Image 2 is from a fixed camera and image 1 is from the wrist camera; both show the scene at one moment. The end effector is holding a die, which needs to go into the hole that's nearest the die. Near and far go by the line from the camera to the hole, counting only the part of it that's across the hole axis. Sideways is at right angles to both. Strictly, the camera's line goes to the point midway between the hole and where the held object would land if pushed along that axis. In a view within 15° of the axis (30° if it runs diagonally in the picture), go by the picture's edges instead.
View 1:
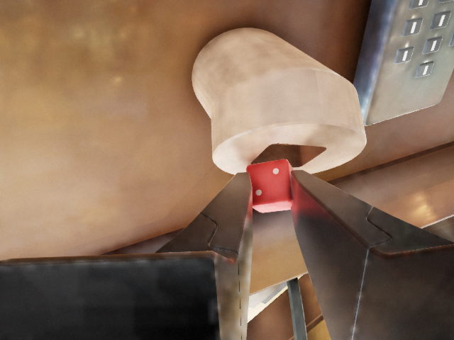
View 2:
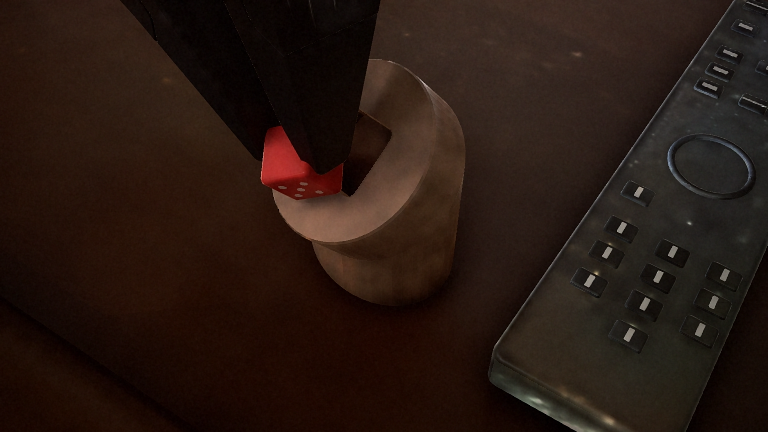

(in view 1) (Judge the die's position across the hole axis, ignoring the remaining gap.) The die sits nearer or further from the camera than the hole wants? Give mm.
Further, 6 mm.
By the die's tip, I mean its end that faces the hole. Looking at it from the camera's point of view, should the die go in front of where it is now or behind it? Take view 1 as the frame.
front
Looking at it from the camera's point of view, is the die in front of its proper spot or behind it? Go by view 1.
behind
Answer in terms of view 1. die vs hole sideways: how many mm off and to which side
6 mm, left
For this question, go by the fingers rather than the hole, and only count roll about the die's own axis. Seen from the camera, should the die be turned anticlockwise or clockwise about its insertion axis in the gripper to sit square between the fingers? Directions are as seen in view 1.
Clockwise
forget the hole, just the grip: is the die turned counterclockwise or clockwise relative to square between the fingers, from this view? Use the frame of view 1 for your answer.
counterclockwise
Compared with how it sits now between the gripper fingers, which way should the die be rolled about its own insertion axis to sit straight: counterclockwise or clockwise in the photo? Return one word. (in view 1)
clockwise
